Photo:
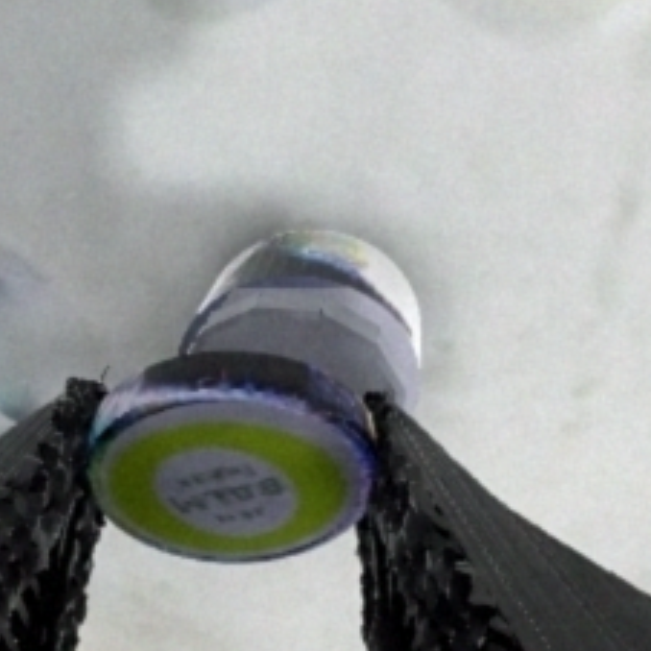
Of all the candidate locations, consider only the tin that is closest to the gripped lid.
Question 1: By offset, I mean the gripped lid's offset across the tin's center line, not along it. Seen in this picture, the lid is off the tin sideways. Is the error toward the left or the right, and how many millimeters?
Toward the left, 5.7 mm
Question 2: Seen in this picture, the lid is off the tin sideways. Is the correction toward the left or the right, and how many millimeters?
Toward the right, 5.7 mm
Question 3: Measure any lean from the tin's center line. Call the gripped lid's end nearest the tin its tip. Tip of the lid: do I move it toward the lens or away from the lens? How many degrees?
Away from the lens, 4.3°
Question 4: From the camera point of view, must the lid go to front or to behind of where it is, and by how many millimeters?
To front, 3.5 mm
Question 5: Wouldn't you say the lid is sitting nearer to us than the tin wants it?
No
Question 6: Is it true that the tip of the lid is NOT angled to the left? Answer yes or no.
no
